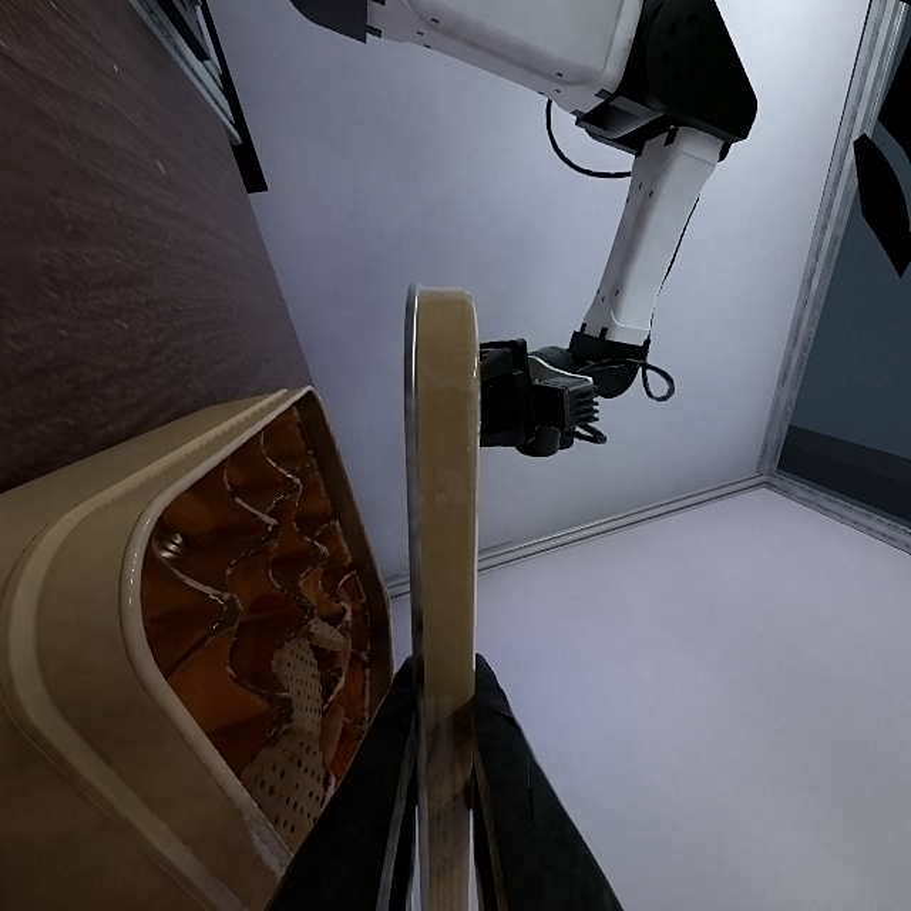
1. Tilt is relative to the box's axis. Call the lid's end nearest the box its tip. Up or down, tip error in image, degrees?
Up 15°
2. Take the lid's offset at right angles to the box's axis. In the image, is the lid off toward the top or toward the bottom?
Top
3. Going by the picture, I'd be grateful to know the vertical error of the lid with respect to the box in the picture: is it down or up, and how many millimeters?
Up, 15.6 mm
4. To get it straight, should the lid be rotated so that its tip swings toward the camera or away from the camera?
Toward the camera
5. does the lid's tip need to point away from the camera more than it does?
no
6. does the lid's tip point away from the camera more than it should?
yes
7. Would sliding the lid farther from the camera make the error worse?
No
